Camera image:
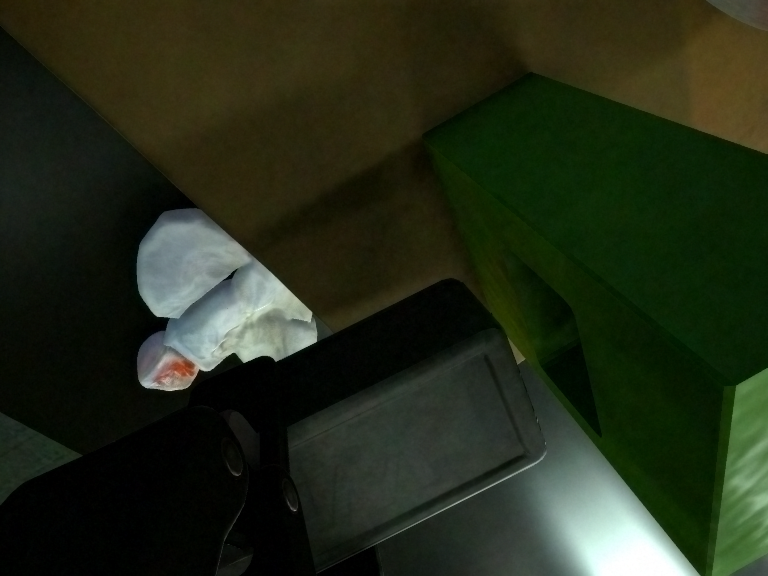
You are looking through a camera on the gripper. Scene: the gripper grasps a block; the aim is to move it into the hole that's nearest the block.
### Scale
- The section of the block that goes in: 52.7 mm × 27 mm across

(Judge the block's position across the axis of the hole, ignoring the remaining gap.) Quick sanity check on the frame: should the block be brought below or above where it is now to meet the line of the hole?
Below

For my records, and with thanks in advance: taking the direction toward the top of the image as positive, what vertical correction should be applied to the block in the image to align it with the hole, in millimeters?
-0.9 mm

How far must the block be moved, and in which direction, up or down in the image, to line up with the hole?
0.9 mm down

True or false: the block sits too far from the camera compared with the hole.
True

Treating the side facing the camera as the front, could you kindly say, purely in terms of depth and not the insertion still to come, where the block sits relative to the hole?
Behind it

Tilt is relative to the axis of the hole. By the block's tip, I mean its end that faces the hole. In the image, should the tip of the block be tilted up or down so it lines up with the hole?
up

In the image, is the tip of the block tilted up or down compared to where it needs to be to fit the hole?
down

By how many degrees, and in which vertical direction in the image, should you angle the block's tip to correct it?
3° up

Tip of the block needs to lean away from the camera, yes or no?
No
